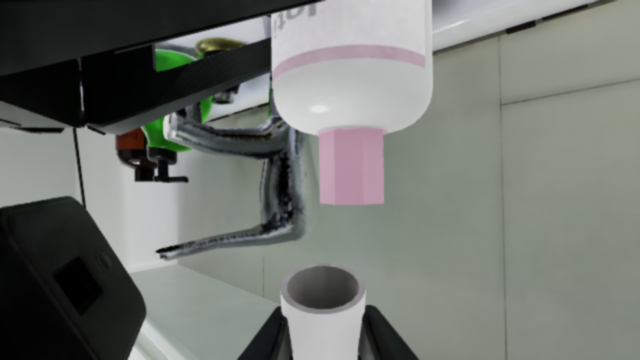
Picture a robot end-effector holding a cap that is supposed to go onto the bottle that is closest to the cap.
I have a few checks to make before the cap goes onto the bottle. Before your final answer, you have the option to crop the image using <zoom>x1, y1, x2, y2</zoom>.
<zoom>180, 90, 450, 360</zoom>
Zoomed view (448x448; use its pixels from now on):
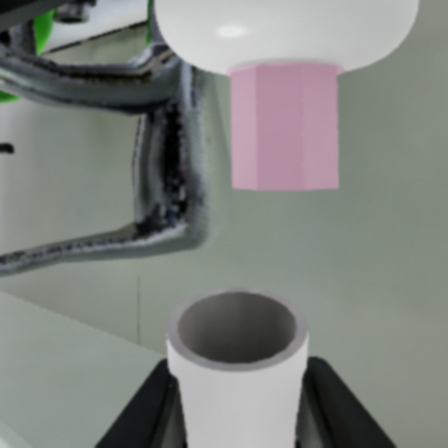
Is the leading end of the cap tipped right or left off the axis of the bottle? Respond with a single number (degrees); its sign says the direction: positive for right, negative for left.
+1
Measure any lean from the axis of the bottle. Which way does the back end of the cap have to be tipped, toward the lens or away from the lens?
Toward the lens
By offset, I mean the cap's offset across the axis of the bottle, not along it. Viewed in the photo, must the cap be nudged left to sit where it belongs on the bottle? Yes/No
No
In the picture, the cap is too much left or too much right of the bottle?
Too much left
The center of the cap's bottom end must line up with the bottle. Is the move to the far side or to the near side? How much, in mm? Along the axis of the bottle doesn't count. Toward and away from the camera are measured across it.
Hard to tell from this view: probably between 8.0 mm to the near side and 8.0 mm to the far side. I'd look again from closer, or from another side.
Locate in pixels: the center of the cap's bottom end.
(237, 324)
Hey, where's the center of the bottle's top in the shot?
(286, 187)
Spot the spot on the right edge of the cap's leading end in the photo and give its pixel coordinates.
(307, 325)
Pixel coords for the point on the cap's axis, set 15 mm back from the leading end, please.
(238, 398)
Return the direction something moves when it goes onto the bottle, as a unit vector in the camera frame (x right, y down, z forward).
[-0.02, -1.00, 0.01]
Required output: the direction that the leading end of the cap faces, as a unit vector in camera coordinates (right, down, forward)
[-0.01, -0.96, -0.28]
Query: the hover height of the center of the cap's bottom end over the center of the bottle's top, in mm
22.9
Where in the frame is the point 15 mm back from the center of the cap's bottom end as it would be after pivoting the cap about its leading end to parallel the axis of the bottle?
(238, 413)
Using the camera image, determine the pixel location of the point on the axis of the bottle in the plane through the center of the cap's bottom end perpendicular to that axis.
(289, 322)
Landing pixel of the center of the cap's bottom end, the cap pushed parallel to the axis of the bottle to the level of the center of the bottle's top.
(234, 187)
